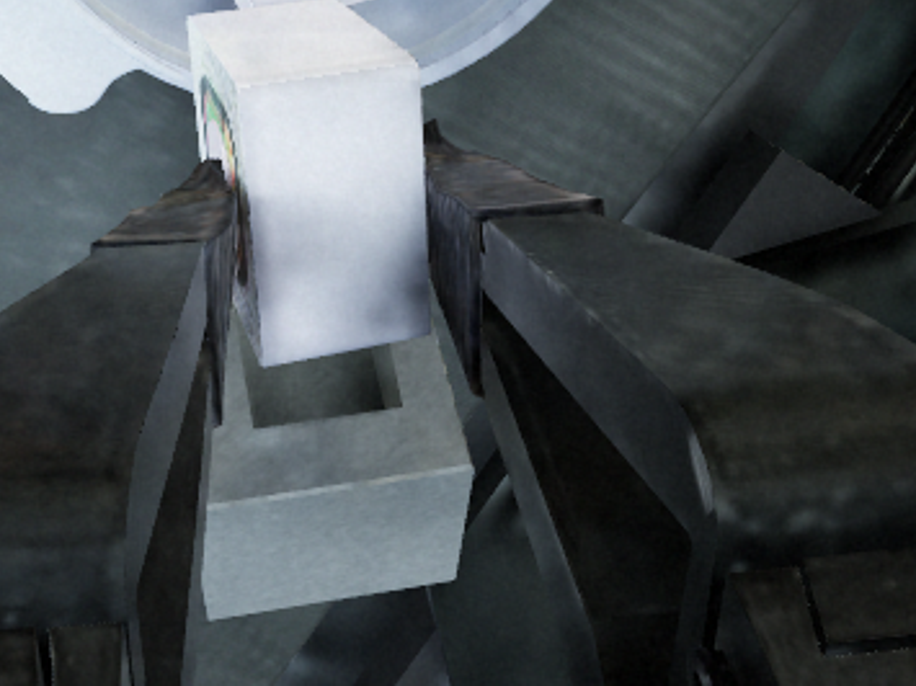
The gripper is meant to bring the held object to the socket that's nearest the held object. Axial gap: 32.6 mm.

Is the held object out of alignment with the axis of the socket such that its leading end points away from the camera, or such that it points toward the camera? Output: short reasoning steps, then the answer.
If it were straight, the held object would be seen about 36° from end-on
It's seen about 63° from end-on
Its rear end leans 63 - 36 = 27° away from the camera, so its leading end points toward the camera
Answer: toward

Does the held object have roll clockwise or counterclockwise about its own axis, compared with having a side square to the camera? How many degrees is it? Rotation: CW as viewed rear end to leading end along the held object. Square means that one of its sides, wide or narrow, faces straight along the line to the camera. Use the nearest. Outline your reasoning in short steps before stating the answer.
Across its leading end, its midline runs from [233, 303] to [384, 275]
Square to the camera, that would run from [232, 295] to [387, 283]
So it's rolled about 13° counterclockwise
Answer: counterclockwise, 13°

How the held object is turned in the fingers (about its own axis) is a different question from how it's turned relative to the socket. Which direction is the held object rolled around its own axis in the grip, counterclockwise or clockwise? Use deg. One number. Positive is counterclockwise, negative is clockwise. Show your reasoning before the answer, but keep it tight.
Across its leading end, its midline runs from [233, 303] to [384, 275]
Square in the fingers, that would run from [232, 296] to [387, 282]
So it's rolled about 11° counterclockwise
Answer: 11

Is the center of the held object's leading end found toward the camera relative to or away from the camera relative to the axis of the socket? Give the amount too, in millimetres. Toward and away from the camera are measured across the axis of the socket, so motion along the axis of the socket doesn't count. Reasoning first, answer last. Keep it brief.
Leading end at [310, 289], socket at [308, 310]
Gap along the axis ≈ 32.6 mm
Pushed straight in, it lands at [312, 410]
Its miss has a component of 99.6 px toward the camera
Scale that way ≈ 5.27 px/mm
Offset = 99.6 / 5.27 = 18.9 mm
Answer: toward, 18.9 mm

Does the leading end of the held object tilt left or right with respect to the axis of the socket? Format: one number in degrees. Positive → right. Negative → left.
3

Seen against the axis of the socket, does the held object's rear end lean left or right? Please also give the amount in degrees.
left, 3°

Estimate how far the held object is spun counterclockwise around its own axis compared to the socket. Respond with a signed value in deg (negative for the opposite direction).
7

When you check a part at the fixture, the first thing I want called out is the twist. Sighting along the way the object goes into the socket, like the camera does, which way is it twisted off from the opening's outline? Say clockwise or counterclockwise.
counterclockwise
